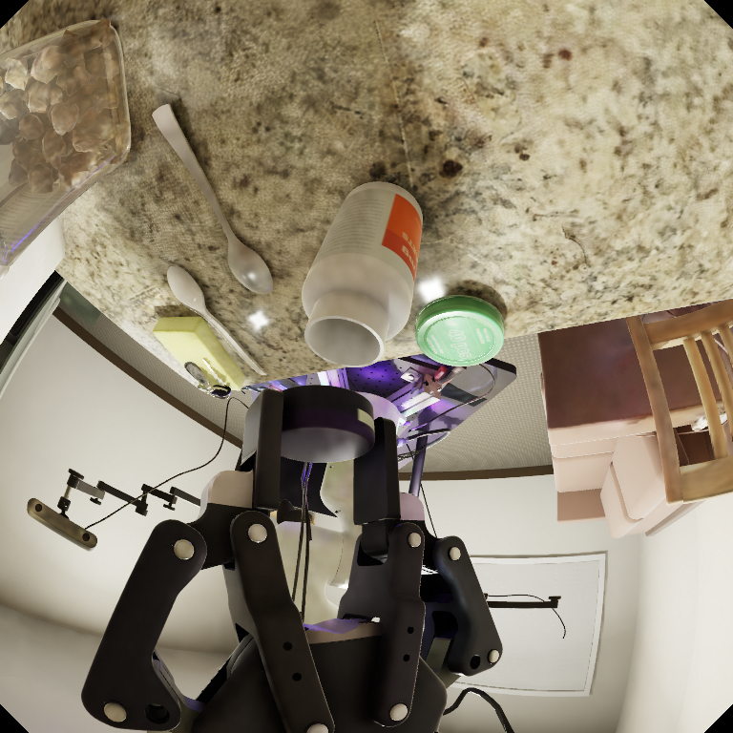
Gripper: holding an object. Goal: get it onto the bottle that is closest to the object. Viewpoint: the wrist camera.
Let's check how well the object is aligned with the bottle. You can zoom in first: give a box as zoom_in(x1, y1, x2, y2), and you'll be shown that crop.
zoom_in(220, 250, 430, 460)
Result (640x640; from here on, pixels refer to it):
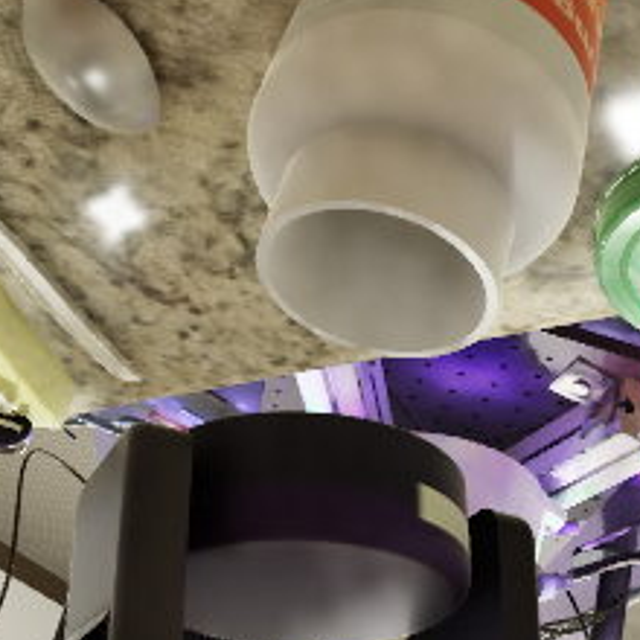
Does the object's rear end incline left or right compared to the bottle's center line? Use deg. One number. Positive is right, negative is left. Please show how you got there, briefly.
Leading end at (301, 490)
10 mm back along its center line: (300, 566)
If it were straight, that would be at (281, 564)
The difference has a component of 19.1 px right
At about 8.49 px/mm, that's 19.1 / 8.49 = 2.2 mm
Its rear end leans asin(2.2 / 10) = 13° that way, so its leading end points left
Final answer: +13
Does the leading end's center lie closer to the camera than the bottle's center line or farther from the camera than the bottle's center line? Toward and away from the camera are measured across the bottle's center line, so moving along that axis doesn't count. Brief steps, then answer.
Leading end at (301, 490), bottle at (375, 286)
Gap along the axis ≈ 31.4 mm
Pushed straight on, it lands at (360, 289)
Its miss has a component of 7.2 px farther from the camera
Scale that way ≈ 4.27 px/mm
Offset = 7.2 / 4.27 = 1.7 mm
Final answer: farther
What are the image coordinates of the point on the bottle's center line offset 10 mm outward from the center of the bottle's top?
(357, 345)
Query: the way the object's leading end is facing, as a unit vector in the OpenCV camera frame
[-0.04, -0.84, 0.55]
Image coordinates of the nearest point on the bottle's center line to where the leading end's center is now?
(317, 489)
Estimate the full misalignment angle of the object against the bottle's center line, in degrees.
13
